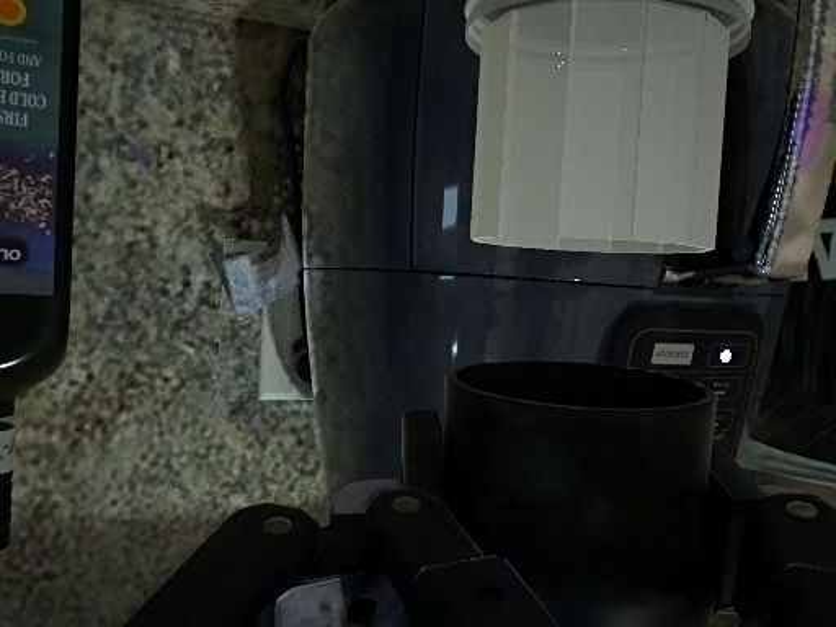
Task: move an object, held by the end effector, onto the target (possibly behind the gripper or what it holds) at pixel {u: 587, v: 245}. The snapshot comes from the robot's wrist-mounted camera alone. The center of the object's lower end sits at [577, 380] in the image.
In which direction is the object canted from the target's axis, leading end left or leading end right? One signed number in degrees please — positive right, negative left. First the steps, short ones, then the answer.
Leading end at [577, 380]
30 mm back along its center line: [568, 544]
If it were straight, that would be at [567, 548]
The difference has a component of 1.3 px right
At about 5.71 px/mm, that's 1.3 / 5.71 = 0.2 mm
Its rear end leans asin(0.2 / 30) = 0° that way
Answer: 0
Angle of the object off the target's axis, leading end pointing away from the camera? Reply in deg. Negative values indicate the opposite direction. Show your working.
Leading end at [577, 380]
30 mm back along its center line: [568, 544]
If it were straight, that would be at [567, 548]
The difference has a component of 3.7 px away from the camera
At about 1.74 px/mm, that's 3.7 / 1.74 = 2.1 mm
Its rear end leans asin(2.1 / 30) = 4° that way, so its leading end points towards the camera
Answer: -4
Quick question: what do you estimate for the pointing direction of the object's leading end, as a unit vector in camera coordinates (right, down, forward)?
[0.03, -0.99, -0.11]
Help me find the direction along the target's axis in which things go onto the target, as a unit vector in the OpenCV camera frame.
[0.06, -1.00, -0.04]
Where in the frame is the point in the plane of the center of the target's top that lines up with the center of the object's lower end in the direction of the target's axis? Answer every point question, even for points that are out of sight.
[586, 245]
